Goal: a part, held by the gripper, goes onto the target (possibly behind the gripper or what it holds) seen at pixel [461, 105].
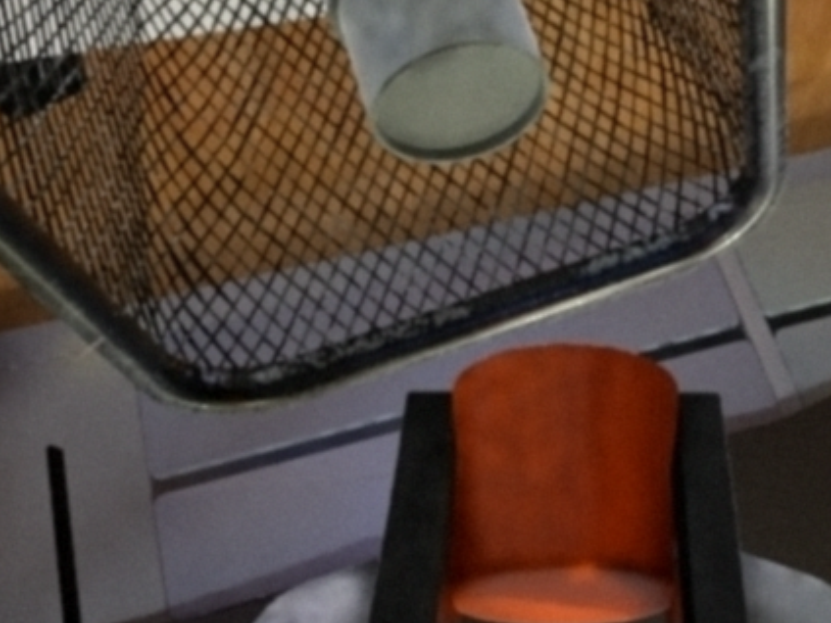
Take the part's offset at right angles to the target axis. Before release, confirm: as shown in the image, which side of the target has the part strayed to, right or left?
Right

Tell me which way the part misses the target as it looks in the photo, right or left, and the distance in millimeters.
Right, 1 millimeter

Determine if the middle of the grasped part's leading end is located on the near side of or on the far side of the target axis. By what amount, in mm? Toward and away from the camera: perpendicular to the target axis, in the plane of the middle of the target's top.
Far side, 11 mm

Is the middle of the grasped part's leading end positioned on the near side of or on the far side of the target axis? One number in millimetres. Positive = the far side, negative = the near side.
11

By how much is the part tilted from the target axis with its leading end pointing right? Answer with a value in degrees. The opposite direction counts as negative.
17
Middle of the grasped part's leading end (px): [566, 392]
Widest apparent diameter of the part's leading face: 226 px
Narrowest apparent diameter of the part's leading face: 93 px
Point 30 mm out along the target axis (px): [525, 296]

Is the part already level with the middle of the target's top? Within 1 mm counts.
No
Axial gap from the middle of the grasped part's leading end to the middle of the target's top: 39 mm
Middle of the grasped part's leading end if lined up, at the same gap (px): [546, 358]
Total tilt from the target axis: 17°
